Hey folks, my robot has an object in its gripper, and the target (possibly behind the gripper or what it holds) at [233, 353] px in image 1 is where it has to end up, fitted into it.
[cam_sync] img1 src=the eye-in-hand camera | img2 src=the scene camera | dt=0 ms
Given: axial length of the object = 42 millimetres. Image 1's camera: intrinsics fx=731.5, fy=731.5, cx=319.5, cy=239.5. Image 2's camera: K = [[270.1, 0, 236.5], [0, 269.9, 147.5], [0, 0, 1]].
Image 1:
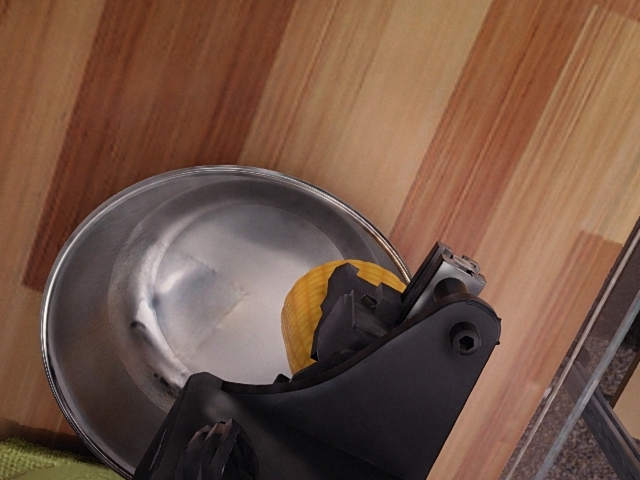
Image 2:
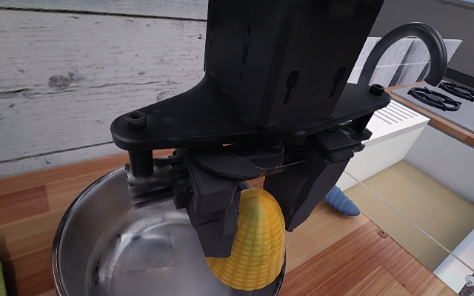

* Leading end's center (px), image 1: (349, 323)
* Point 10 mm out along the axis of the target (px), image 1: (227, 367)
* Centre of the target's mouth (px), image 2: (178, 225)
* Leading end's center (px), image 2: (244, 249)
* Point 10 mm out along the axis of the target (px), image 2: (180, 213)
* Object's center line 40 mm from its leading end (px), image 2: (258, 198)
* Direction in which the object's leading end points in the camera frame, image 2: [-0.13, 0.76, 0.63]
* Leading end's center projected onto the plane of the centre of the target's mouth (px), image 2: (243, 250)
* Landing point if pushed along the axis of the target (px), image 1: (349, 321)

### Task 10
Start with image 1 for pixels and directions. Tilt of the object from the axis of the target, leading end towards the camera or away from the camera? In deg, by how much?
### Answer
Towards, 5°

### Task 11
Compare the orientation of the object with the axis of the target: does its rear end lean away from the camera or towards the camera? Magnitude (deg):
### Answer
Away, 5°

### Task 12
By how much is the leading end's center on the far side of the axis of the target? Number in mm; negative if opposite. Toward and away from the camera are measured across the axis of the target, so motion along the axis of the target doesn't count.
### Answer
-18.6

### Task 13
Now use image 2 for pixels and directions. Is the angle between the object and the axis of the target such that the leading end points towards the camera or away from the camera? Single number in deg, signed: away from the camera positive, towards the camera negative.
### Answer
4

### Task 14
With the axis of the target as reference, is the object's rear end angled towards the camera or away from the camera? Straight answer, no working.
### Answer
Towards
